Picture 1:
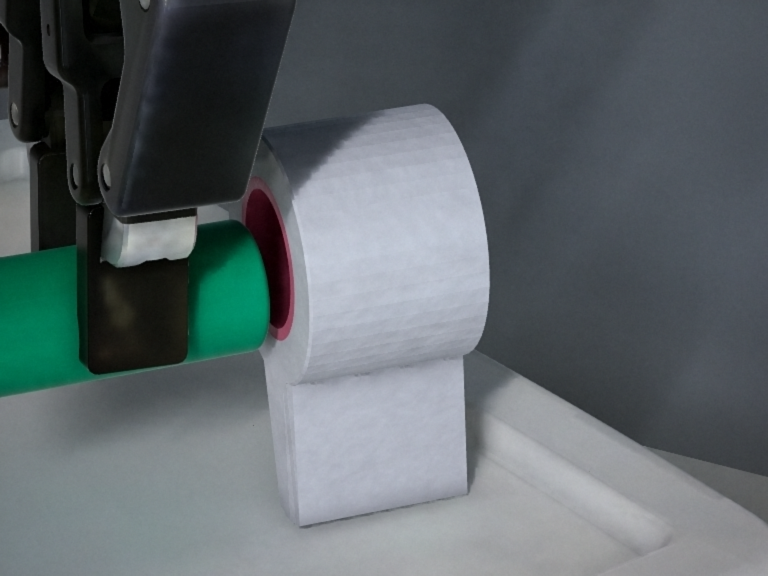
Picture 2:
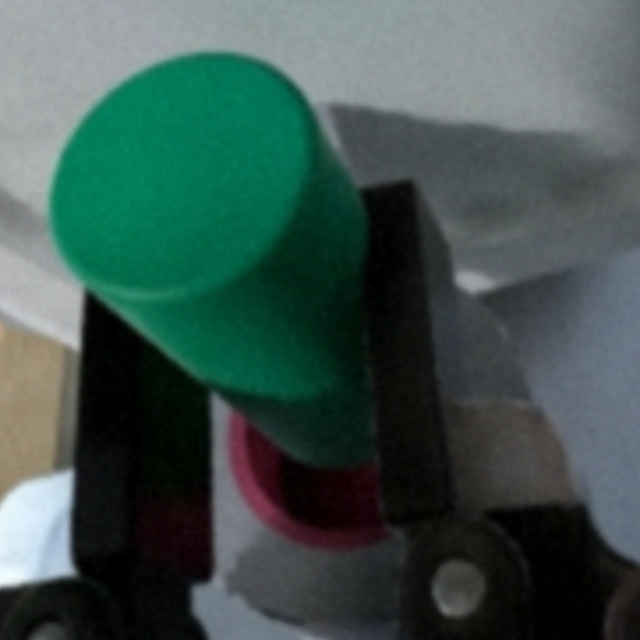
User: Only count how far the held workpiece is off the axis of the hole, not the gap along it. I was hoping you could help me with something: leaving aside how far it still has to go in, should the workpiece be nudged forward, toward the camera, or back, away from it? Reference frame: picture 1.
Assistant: forward
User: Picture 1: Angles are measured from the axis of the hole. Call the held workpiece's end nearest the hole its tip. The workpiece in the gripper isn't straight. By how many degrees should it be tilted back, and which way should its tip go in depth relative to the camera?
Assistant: 4°, tip toward the camera
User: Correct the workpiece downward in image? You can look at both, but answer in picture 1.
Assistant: No
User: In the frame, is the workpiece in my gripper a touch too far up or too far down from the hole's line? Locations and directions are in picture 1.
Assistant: down
